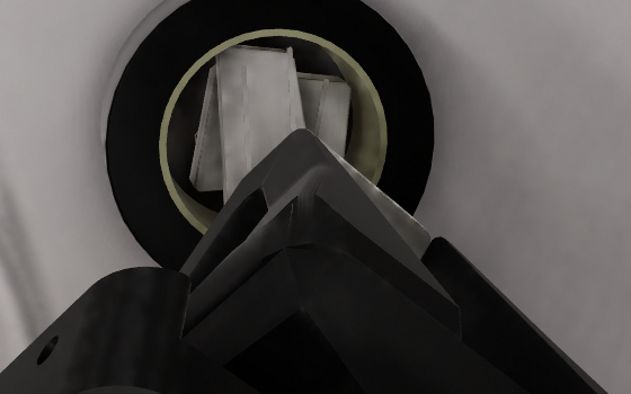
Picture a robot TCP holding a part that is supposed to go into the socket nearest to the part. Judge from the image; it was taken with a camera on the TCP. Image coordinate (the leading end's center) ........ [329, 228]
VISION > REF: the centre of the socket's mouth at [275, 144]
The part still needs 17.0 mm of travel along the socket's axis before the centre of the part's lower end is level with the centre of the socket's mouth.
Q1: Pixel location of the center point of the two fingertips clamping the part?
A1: [348, 212]
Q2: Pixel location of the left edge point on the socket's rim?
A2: [165, 149]
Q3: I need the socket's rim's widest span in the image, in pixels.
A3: 217 px
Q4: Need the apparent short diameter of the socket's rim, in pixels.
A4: 207 px
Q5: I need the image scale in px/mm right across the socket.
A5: 5.8
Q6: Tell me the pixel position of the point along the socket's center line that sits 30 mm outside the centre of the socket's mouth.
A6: [311, 183]
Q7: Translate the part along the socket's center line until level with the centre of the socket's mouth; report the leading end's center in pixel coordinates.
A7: [308, 202]
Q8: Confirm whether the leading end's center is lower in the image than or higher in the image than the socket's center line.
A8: Lower
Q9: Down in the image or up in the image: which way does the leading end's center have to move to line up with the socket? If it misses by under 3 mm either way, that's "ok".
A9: Up
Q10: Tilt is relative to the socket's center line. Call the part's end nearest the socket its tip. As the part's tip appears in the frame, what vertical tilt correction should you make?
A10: Tip tilted down
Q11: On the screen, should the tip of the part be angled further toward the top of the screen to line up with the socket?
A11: No
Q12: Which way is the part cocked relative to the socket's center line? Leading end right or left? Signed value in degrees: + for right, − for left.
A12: -2
